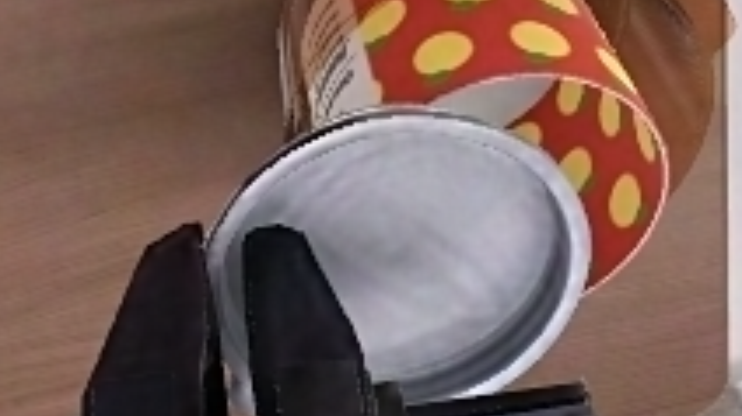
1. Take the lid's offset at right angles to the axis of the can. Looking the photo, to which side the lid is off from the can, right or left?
Left
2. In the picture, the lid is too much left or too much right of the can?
Too much left
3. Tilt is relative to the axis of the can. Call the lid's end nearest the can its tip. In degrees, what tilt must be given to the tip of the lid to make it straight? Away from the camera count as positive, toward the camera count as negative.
-5°
